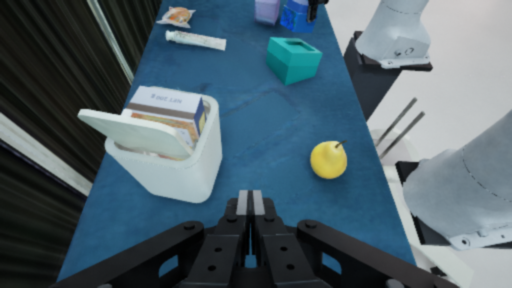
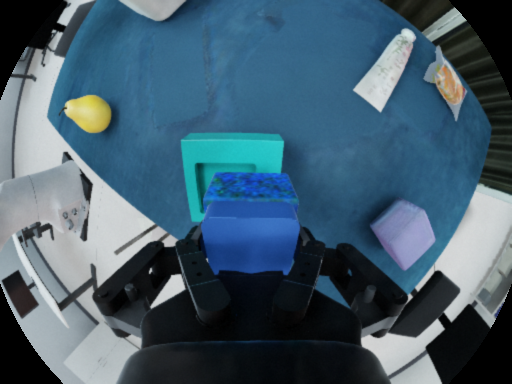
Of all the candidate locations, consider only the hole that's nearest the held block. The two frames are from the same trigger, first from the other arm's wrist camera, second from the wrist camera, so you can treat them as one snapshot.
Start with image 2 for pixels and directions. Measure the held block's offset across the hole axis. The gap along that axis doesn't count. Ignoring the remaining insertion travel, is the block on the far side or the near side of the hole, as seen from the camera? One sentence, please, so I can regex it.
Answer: It is on the near side.
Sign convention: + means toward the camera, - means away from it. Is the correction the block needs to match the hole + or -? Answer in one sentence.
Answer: The correction is -.
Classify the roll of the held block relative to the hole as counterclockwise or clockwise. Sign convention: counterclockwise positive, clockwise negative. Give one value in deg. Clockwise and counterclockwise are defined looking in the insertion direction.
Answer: 0.8
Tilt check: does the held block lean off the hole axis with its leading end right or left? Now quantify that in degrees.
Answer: 0.9° right
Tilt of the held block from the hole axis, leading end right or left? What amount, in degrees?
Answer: 0.9° right
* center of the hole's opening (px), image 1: (299, 46)
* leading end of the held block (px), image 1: (295, 28)
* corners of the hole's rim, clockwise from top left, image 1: (282, 41), (301, 41), (316, 50), (297, 50)
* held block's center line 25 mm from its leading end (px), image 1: (298, 17)
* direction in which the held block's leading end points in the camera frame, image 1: [-0.20, 0.74, 0.64]
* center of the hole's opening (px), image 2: (225, 190)
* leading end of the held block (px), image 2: (250, 204)
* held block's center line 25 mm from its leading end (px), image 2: (250, 221)
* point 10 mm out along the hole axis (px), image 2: (224, 195)
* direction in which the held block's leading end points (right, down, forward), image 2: [-0.02, -0.48, 0.88]
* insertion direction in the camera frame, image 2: [-0.03, -0.49, 0.87]
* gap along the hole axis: 35.9 mm
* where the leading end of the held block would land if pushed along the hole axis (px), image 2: (250, 186)
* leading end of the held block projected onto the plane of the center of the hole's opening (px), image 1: (291, 42)
